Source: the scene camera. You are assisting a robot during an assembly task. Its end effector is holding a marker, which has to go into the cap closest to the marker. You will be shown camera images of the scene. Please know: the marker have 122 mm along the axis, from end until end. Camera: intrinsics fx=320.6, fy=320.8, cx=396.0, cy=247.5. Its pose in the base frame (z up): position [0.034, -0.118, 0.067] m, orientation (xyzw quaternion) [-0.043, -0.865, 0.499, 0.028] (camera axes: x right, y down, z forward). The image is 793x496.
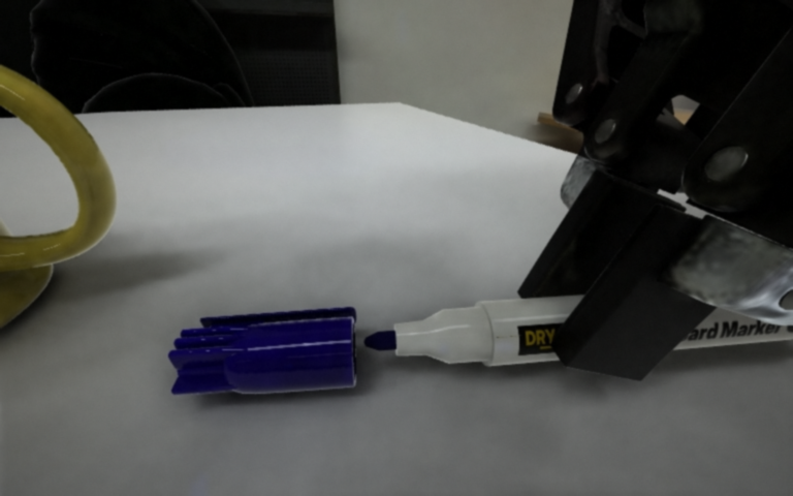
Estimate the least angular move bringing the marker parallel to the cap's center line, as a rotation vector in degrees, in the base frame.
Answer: [0, -1, 0]

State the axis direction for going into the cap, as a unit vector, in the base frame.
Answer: [1.00, 0.00, 0.00]

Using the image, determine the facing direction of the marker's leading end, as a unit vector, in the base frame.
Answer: [1.00, 0.00, -0.01]

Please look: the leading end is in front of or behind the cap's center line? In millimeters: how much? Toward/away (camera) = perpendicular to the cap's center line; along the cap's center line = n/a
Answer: Hard to tell from this view: somewhere between 15.0 mm in front and 6.0 mm behind. I'd look again from closer, or from another side.

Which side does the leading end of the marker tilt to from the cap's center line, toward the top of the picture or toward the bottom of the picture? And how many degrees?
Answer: 0°

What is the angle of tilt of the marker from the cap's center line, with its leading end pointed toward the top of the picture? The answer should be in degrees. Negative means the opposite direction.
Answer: 0

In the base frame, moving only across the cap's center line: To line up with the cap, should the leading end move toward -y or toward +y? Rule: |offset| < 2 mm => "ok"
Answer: ok

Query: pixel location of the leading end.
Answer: (363, 342)

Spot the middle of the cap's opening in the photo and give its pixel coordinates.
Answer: (354, 350)

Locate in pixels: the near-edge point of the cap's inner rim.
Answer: (352, 351)

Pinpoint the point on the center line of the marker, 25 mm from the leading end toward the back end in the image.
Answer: (468, 334)

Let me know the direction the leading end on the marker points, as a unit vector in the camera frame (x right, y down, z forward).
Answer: [-1.00, 0.05, -0.08]

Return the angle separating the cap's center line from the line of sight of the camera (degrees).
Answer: 87

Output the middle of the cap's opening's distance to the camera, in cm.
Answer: 8.0 cm

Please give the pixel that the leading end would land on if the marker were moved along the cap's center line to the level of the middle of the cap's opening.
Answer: (353, 342)
